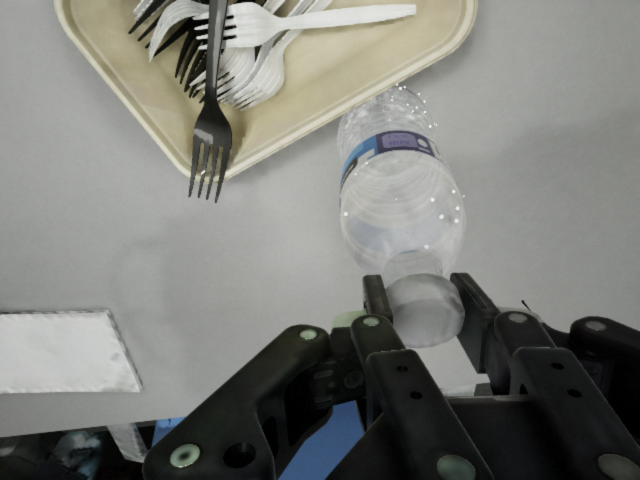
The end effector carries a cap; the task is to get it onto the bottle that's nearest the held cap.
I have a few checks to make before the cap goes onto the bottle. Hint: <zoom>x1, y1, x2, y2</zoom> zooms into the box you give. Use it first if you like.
<zoom>320, 190, 460, 330</zoom>
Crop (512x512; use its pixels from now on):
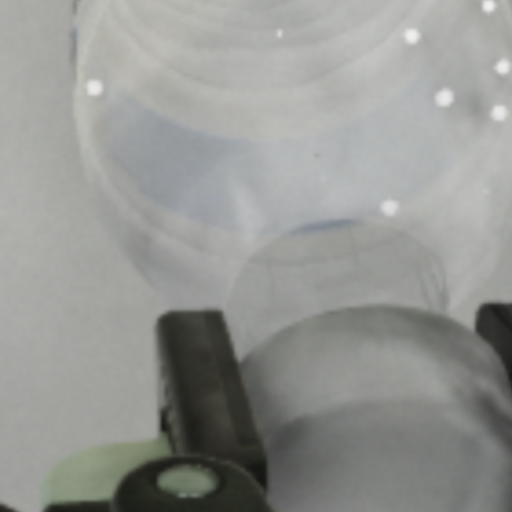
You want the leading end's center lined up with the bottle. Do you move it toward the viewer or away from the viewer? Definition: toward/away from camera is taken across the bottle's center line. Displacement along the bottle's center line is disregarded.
Away
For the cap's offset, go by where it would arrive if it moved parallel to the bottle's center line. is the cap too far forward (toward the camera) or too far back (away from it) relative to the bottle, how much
too far forward, 2.0 mm
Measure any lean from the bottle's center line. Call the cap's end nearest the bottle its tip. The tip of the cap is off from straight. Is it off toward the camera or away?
toward
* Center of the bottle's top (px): (348, 359)
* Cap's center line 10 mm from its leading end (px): (377, 478)
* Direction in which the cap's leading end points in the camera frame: [0.00, -0.65, 0.76]
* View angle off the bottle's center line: 41°
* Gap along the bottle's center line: 9.1 mm
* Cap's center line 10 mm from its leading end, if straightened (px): (373, 469)
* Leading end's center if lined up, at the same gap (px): (359, 416)
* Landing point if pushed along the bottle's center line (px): (347, 344)
